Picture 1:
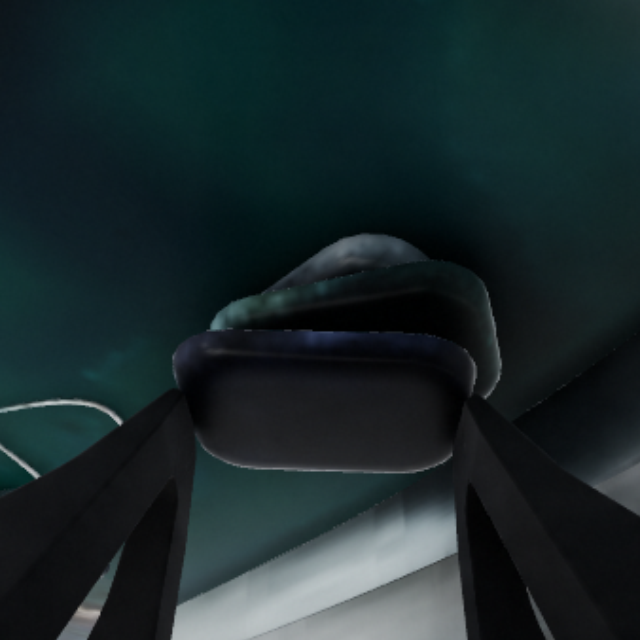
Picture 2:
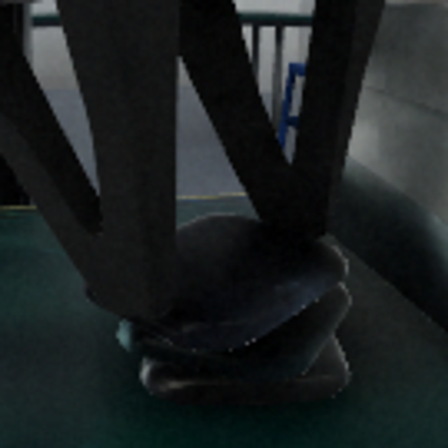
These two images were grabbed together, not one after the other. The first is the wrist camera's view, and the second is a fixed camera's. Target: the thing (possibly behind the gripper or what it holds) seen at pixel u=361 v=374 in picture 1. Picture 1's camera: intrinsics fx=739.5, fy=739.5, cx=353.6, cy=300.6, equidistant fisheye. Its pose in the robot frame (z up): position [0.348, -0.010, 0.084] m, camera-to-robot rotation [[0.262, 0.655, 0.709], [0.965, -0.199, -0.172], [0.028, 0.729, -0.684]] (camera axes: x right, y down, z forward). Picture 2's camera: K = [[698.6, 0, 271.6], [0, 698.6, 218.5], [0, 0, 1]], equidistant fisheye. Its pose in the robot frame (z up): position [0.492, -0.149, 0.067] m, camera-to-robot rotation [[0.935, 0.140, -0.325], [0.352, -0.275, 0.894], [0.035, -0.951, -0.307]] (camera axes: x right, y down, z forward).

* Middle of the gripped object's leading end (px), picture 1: [324, 404]
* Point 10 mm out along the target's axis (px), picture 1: [363, 424]
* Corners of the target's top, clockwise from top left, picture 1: [201, 333], [472, 277], [499, 408], [276, 447]
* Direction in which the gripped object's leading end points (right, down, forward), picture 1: [0.03, -0.76, 0.65]
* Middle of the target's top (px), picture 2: [241, 297]
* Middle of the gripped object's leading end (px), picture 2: [219, 276]
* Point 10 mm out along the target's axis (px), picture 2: [242, 250]
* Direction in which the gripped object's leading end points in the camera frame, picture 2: [-0.04, 0.92, 0.38]
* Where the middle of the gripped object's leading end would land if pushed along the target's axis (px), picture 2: [218, 306]
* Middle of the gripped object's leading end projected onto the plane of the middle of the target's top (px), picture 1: [324, 373]
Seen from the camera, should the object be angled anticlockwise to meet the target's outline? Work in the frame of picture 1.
Yes
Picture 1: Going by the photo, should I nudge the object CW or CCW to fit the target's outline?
Nudge it 15° CCW.
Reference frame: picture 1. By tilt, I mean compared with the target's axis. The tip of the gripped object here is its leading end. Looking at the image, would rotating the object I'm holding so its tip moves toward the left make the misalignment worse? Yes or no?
No
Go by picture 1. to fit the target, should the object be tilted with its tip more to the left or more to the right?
left
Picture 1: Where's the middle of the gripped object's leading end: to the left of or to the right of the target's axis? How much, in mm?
Left, 6.1 mm
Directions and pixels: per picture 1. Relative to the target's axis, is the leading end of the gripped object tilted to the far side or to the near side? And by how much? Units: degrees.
Near side, 3 degrees
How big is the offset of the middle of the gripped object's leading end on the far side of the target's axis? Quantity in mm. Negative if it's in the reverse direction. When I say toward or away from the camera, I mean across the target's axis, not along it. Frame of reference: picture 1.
-0.7
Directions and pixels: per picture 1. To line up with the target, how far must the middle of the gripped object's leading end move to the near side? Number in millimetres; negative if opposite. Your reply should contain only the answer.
-0.7
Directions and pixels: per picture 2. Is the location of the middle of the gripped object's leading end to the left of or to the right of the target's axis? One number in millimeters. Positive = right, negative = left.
-4.4
